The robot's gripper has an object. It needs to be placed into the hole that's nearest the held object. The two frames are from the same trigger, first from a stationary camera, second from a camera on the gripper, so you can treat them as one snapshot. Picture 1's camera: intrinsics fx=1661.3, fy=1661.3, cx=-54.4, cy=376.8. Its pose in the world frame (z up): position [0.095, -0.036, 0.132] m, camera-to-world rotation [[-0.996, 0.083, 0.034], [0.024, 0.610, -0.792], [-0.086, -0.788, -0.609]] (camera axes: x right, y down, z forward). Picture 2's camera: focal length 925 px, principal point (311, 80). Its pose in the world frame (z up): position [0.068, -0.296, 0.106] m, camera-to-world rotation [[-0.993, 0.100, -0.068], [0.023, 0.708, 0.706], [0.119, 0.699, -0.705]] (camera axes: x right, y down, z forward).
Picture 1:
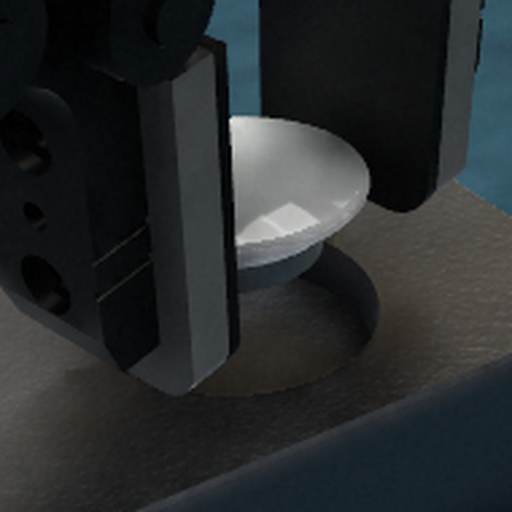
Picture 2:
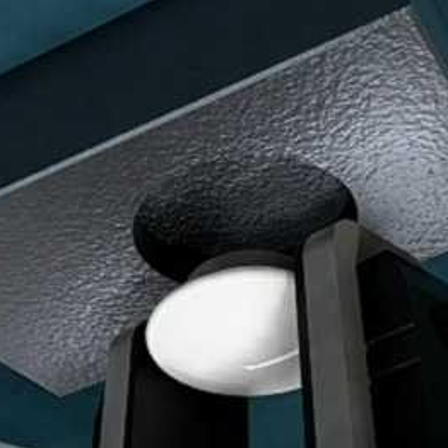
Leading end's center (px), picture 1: (229, 245)
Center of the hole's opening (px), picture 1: (224, 302)
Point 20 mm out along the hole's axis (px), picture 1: (227, 142)
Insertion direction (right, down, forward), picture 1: [0.09, 0.79, 0.61]
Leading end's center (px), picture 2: (252, 292)
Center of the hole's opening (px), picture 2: (246, 229)
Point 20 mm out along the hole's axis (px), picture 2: (257, 353)
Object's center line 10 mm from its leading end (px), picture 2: (253, 354)
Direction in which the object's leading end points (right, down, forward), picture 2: [-0.06, -0.66, 0.75]
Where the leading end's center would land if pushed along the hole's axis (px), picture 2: (247, 239)
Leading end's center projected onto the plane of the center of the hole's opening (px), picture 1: (228, 315)
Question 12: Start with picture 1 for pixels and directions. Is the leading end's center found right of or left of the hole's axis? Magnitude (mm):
0 mm
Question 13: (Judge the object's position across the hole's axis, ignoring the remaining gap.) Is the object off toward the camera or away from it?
toward
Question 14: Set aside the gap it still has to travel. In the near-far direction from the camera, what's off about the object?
It's too near the camera.
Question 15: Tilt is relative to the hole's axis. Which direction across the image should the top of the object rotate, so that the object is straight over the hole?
Right
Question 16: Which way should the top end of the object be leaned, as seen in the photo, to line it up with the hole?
Right
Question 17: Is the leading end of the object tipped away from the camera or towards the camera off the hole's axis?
Towards
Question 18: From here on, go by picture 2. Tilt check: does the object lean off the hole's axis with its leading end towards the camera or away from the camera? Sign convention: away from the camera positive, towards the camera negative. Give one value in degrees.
3
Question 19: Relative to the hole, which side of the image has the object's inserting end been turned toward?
Right
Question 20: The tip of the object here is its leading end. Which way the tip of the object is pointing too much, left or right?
It points too much to the right.
